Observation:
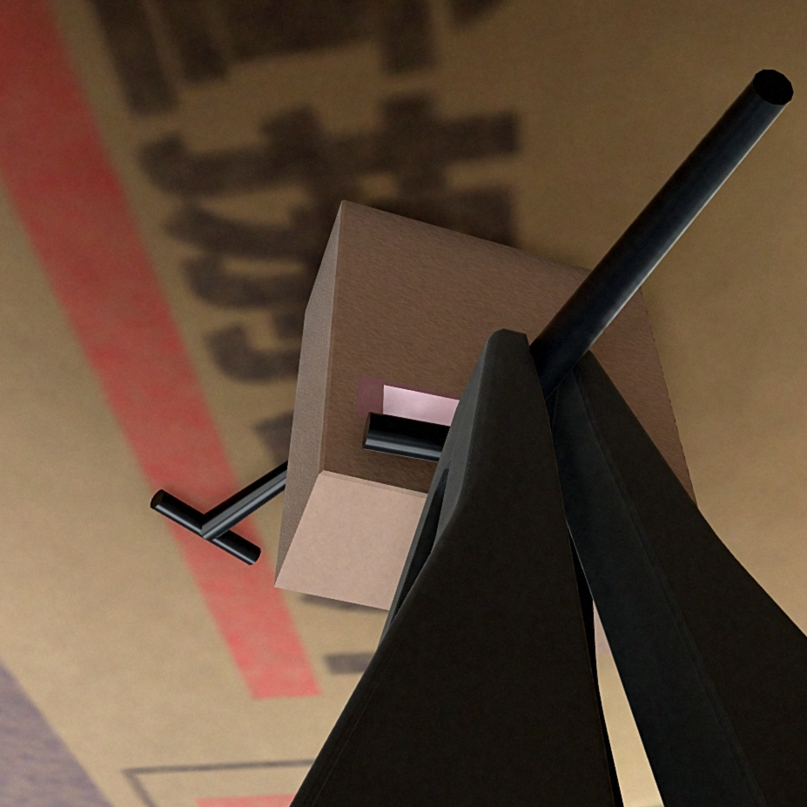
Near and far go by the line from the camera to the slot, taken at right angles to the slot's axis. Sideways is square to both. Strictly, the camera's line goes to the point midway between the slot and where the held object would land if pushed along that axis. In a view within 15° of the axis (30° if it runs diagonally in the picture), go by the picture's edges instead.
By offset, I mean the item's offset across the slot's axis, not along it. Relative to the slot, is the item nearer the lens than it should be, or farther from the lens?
Nearer
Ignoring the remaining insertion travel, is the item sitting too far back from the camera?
No.
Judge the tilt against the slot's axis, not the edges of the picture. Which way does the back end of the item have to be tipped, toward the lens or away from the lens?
Away from the lens
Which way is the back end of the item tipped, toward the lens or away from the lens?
Toward the lens
